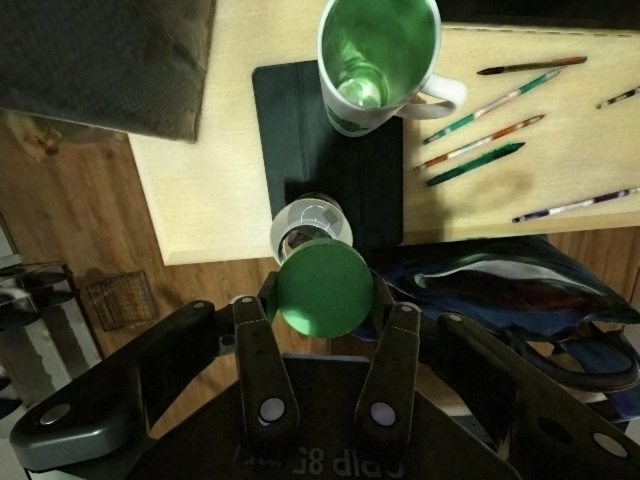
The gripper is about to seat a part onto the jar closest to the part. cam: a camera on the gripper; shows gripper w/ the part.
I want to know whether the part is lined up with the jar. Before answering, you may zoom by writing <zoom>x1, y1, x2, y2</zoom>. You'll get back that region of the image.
<zoom>240, 170, 410, 340</zoom>
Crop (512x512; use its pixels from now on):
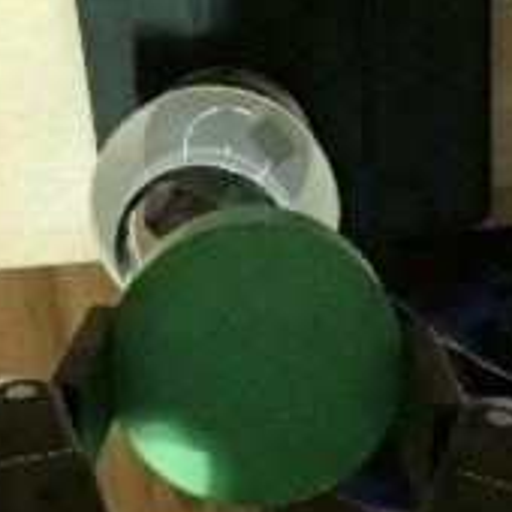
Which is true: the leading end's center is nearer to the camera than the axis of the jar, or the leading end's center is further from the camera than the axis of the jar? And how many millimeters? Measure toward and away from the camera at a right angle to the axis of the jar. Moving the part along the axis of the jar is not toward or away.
Further, 6 mm
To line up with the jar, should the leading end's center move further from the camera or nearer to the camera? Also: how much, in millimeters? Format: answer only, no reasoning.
Nearer, 6 mm
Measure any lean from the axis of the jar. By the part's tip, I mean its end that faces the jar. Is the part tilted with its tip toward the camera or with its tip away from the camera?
It's tilted 5.4° with its tip away from the camera.
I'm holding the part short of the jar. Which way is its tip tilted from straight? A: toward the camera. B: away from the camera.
B
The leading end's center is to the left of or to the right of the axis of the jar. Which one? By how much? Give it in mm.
Right, 15 mm
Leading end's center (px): (254, 338)
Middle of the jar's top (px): (203, 251)
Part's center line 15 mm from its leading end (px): (254, 364)
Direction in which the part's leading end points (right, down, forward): [0.01, -0.16, 0.99]
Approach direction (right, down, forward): [0.03, -0.25, 0.97]
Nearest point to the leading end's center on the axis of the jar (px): (190, 304)
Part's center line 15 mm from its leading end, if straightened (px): (253, 370)
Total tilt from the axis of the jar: 5.4°
